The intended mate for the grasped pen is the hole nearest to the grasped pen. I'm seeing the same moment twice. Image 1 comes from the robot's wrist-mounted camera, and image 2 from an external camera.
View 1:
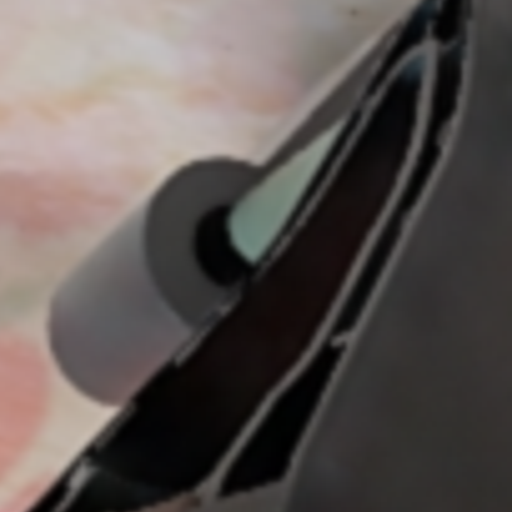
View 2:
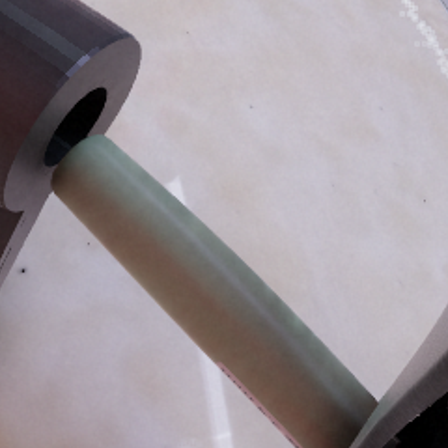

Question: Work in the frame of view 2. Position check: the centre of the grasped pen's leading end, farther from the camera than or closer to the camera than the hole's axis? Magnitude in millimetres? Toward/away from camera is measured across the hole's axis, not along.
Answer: Farther, 0.9 mm
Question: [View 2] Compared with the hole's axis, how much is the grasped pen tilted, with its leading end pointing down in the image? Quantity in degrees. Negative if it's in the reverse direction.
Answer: -6.1
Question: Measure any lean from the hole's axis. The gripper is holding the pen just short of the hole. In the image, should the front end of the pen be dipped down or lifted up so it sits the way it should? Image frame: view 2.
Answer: down
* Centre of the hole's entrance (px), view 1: (232, 247)
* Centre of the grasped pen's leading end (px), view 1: (255, 232)
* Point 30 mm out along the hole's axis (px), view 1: (321, 183)
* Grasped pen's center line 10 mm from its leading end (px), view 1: (289, 210)
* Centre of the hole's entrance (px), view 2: (76, 127)
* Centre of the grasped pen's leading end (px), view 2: (72, 157)
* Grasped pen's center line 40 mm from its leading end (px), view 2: (299, 385)
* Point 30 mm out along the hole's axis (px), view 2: (269, 279)
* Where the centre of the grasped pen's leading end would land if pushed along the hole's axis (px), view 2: (62, 149)
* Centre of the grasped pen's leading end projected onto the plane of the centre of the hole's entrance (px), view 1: (251, 236)
